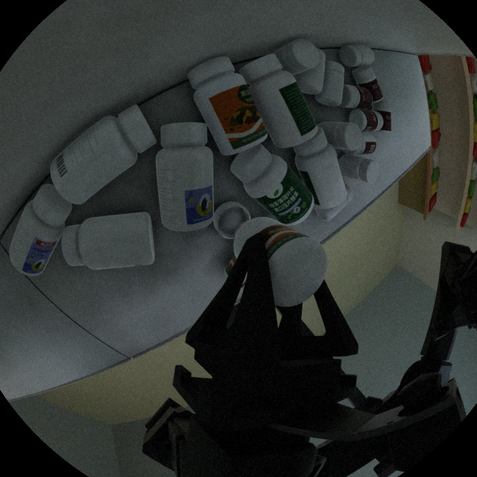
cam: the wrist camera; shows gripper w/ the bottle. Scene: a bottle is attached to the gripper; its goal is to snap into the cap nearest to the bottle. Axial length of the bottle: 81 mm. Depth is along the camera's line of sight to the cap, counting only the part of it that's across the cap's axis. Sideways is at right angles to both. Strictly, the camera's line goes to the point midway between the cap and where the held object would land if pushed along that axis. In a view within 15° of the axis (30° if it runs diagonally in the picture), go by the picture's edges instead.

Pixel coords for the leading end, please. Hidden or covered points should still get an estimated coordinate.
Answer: (251, 236)

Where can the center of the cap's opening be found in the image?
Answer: (234, 222)

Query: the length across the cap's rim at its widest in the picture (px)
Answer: 33 px

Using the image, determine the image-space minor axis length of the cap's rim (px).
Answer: 29 px

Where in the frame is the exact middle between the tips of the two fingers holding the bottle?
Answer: (282, 248)

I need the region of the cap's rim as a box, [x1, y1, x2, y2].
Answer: [218, 206, 249, 237]

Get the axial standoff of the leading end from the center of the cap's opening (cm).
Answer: 3.49 cm

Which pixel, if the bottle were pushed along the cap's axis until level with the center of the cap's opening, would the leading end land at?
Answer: (238, 223)

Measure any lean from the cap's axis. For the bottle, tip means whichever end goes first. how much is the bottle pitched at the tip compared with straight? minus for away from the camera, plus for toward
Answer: -8°

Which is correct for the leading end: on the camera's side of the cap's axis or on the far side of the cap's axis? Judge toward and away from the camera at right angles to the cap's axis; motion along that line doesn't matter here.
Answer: far side
